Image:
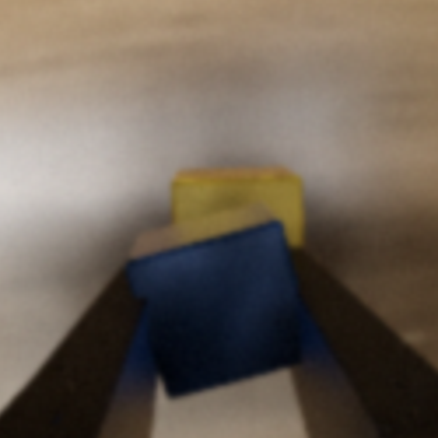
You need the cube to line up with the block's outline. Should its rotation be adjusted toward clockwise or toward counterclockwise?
It should be adjusted toward clockwise.

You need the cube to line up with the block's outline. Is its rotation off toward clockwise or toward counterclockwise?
It's off toward counterclockwise.

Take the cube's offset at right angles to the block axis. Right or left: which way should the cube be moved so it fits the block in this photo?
right

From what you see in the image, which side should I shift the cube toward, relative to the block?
The right

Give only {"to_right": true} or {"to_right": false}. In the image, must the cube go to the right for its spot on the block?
{"to_right": true}

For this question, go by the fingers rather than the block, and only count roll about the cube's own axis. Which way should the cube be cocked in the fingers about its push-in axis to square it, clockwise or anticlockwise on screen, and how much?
clockwise, 13°

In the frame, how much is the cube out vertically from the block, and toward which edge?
4.8 mm, toward the bottom edge

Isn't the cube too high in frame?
No

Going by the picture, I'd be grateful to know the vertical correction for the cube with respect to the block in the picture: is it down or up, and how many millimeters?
Up, 4.8 mm
